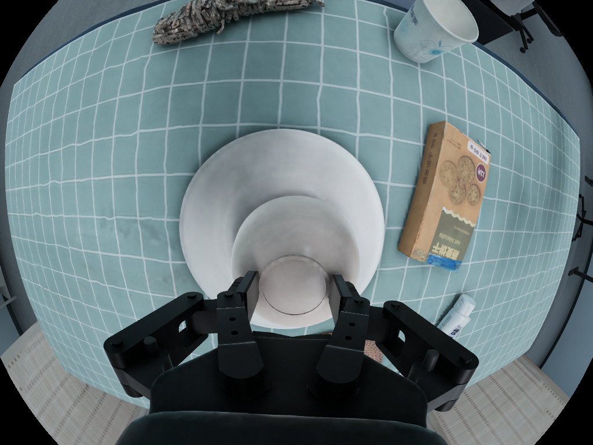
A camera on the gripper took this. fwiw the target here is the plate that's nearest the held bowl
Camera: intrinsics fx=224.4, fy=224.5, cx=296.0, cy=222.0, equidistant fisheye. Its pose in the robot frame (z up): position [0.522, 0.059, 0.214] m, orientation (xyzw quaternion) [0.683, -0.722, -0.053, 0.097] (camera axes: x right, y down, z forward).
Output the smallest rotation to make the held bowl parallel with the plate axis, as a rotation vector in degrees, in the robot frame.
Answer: [5, -1, 0]

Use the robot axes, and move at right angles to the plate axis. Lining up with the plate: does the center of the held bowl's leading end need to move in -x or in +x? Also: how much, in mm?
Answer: 17 mm +x

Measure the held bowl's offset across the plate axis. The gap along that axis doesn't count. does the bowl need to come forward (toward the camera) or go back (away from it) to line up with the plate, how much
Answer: forward, 17 mm

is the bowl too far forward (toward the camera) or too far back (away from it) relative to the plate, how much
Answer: too far back, 17 mm

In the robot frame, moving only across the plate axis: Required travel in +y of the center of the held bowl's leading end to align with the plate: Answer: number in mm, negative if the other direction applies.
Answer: 11

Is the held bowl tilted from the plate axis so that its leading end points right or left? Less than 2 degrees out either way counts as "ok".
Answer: Right

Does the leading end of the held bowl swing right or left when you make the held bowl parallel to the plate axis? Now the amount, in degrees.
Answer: 5 degrees left

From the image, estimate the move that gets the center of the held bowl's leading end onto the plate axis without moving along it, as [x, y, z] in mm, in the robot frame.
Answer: [16.7, 10.5, 0.0]

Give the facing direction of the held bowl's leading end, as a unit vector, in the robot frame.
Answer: [-0.01, -0.08, -1.00]

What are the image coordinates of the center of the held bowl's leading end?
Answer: (295, 259)

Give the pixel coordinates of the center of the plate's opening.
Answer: (283, 239)

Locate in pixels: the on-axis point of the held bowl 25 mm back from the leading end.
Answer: (295, 270)

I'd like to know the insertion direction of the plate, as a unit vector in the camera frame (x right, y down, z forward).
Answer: [-0.07, -0.21, 0.98]

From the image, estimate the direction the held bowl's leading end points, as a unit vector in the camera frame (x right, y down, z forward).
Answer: [0.02, -0.20, 0.98]

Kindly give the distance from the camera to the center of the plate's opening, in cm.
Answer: 21.1 cm

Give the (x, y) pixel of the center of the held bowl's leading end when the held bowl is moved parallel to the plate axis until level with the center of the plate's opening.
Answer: (295, 255)
